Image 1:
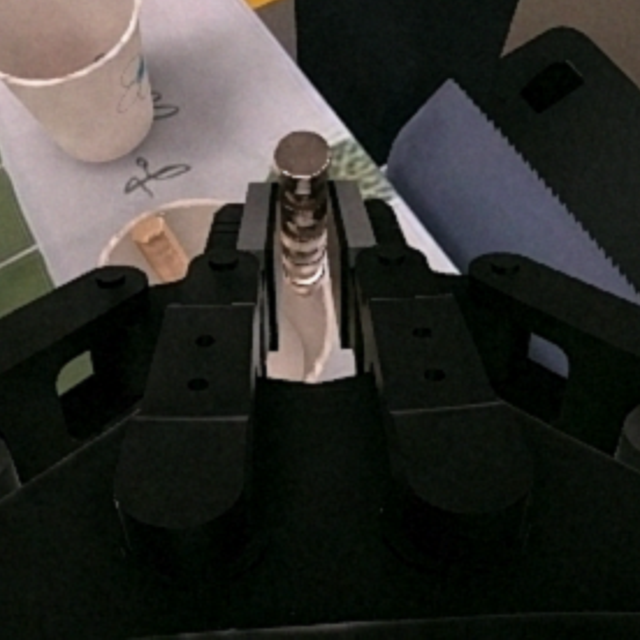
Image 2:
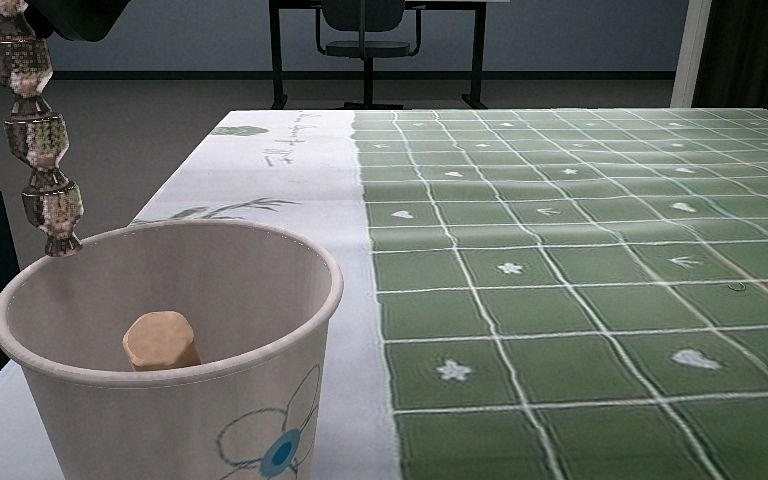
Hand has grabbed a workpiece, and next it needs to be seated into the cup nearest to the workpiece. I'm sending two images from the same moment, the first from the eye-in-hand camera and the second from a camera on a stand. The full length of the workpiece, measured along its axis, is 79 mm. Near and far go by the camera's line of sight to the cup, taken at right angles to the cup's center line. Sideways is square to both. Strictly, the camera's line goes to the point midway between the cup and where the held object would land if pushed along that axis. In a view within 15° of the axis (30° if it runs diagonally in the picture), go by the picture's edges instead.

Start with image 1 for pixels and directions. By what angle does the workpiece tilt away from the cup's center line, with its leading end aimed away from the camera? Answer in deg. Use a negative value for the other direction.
-1
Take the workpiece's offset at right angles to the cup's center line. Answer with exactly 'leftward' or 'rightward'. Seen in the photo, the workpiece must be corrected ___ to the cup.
leftward
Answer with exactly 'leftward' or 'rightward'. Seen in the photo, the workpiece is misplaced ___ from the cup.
rightward
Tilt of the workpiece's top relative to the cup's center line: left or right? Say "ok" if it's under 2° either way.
ok
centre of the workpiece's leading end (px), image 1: (304, 285)
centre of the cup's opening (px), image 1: (205, 309)
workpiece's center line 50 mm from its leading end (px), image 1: (303, 215)
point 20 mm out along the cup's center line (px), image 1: (194, 288)
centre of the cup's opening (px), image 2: (182, 276)
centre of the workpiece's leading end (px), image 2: (64, 251)
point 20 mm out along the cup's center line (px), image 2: (171, 191)
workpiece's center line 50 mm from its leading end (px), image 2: (11, 25)
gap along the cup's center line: 2.6 mm
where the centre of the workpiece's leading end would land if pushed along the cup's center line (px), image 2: (66, 261)
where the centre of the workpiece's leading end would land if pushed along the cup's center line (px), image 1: (304, 288)
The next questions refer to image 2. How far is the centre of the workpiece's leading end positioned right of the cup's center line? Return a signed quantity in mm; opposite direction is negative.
-23.7
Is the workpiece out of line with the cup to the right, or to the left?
left
